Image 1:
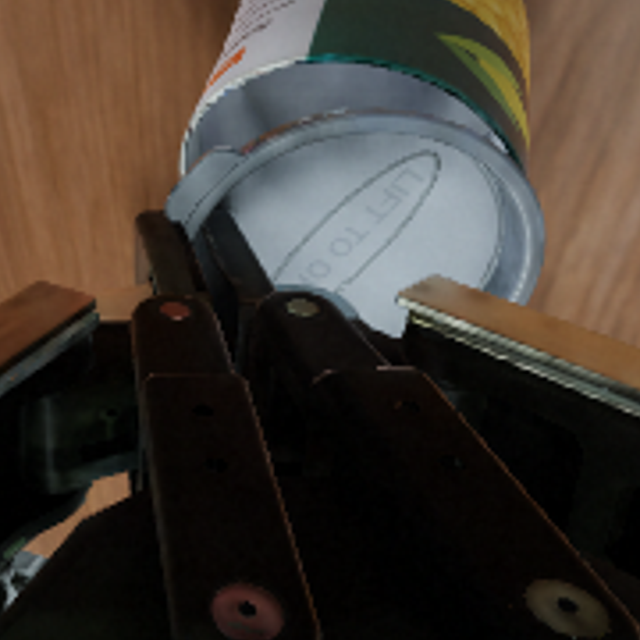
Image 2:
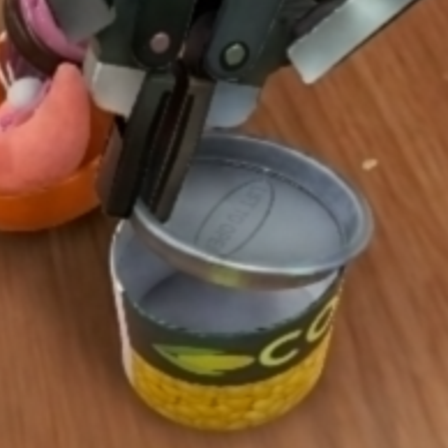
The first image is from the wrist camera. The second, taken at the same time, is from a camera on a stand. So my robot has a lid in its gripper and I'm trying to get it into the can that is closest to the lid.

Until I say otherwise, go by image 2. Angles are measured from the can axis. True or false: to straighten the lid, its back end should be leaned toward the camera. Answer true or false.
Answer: true

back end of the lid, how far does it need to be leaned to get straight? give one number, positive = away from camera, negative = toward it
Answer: -17°

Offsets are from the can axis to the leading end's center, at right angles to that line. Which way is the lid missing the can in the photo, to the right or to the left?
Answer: It's missing it to the right.

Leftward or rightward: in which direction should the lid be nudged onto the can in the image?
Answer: Leftward

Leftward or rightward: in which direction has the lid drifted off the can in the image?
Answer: Rightward

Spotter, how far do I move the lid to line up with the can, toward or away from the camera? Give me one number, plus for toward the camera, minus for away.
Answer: -2.6 mm

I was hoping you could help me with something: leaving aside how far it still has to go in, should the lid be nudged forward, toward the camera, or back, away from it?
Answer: back

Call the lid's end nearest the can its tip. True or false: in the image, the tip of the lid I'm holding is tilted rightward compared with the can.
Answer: False

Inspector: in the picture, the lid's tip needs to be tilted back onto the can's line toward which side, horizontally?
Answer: Right
